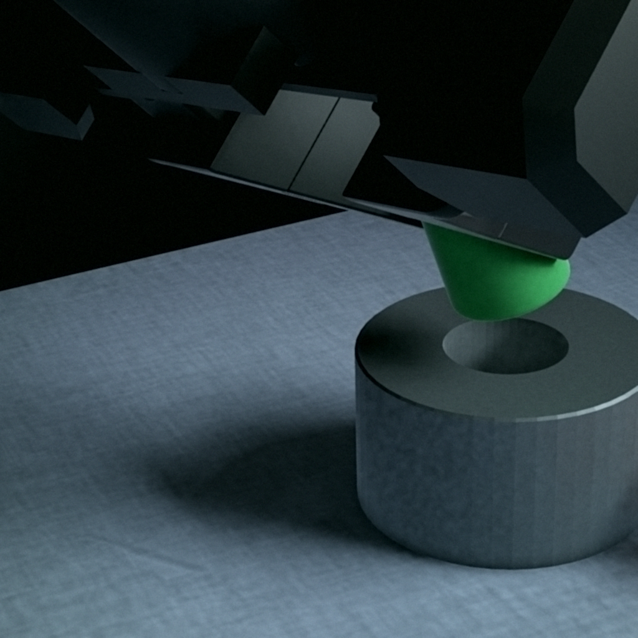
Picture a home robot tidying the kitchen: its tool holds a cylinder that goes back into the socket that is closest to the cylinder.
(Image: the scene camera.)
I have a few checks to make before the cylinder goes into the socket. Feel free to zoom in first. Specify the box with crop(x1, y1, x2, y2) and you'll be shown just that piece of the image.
crop(330, 170, 610, 450)
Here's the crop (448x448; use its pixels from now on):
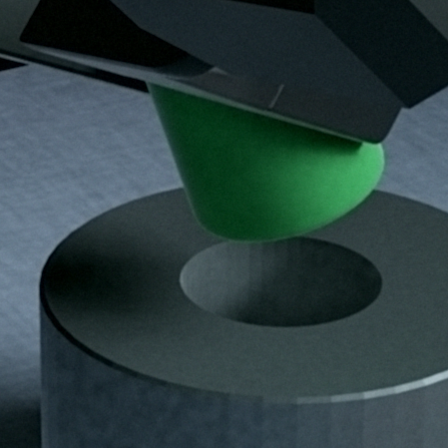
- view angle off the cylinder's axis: 61°
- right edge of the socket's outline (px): x=382, y=282
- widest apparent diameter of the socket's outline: 202 px
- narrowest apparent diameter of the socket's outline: 92 px
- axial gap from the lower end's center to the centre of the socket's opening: 15.9 mm
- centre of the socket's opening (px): x=281, y=279

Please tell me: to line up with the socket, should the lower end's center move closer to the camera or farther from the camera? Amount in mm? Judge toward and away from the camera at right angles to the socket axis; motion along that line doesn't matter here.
farther, 2.5 mm
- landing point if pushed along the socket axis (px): x=287, y=287
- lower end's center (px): x=289, y=189

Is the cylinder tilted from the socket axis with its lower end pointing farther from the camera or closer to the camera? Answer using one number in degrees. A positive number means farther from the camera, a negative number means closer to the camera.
6

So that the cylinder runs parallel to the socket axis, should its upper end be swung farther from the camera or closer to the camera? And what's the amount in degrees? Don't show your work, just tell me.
farther, 6°
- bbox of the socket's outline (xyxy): [180, 235, 382, 326]
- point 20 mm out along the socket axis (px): x=283, y=155
